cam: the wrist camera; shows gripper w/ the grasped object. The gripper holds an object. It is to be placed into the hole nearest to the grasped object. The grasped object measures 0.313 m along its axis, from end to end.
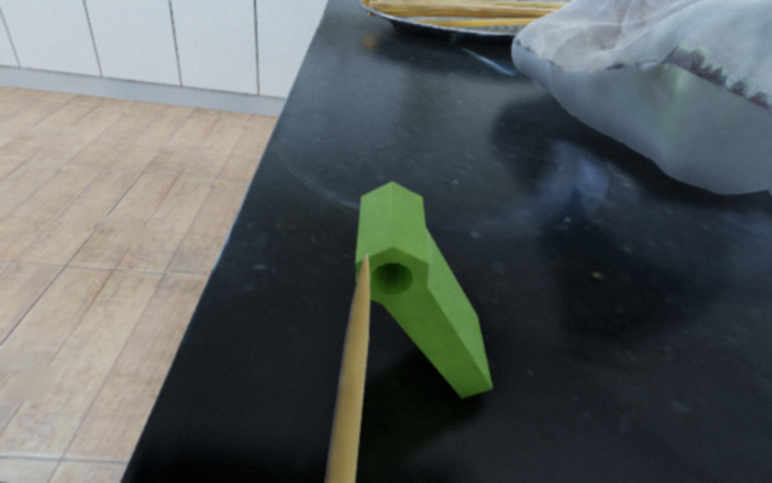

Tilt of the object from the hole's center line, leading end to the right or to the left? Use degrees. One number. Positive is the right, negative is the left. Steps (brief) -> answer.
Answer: Leading end at [366, 254]
30 mm back along its center line: [354, 378]
If it were straight, that would be at [359, 371]
The difference has a component of 4.7 px to the left
At about 6.17 px/mm, that's 4.7 / 6.17 = 0.8 mm
Its back end leans asin(0.8 / 30) = 2° that way, so its leading end points to the right
Answer: +2
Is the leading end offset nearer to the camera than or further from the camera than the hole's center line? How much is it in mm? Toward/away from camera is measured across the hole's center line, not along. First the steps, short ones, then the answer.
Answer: Leading end at [366, 254], hole at [392, 279]
Gap along the axis ≈ 1.4 mm
Pushed straight in, it lands at [366, 250]
Its miss has a component of 27.9 px nearer to the camera
Scale that way ≈ 3.48 px/mm
Offset = 27.9 / 3.48 = 8.0 mm
Answer: 8.0 mm nearer
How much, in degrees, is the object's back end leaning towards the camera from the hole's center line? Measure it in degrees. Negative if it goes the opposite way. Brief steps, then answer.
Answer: If it were straight, the object would be seen about 39° from end-on
It's seen about 42° from end-on
Its back end leans 42 - 39 = 3° further from the camera, so its leading end points nearer to the camera
Answer: -3
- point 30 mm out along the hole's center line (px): [393, 394]
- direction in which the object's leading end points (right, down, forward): [0.03, -0.65, 0.76]
